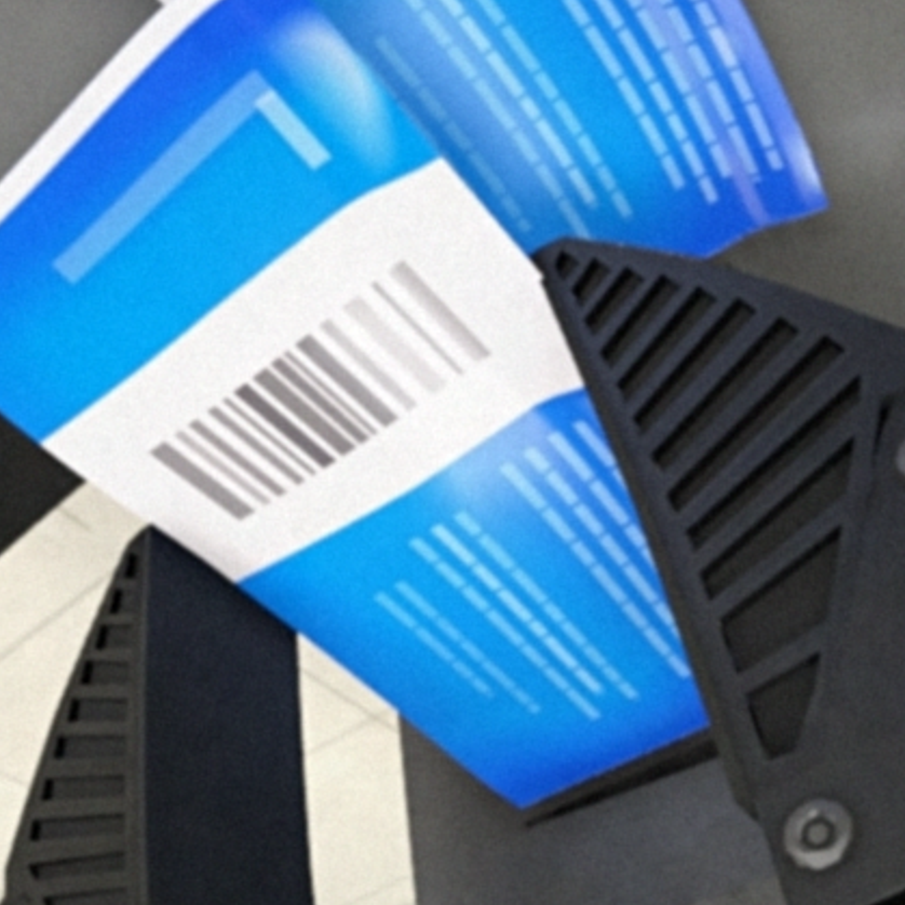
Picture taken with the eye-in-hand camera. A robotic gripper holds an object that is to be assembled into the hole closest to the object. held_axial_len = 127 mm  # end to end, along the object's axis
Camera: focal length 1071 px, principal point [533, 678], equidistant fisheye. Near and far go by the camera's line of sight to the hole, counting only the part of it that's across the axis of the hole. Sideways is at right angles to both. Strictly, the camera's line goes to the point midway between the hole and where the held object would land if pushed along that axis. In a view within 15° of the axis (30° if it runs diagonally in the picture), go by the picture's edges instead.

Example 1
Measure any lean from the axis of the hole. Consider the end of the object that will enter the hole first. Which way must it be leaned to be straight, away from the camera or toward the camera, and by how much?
Away from the camera, 7°

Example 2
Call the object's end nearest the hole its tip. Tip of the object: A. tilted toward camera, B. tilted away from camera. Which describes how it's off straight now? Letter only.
A

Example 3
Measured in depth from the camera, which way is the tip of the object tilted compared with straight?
Toward the camera

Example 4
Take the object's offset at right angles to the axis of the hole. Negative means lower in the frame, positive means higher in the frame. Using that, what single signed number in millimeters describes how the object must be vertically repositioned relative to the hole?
-2 mm

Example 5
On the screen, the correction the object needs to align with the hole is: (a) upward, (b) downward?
(b) downward

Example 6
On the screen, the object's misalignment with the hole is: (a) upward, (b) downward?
(a) upward
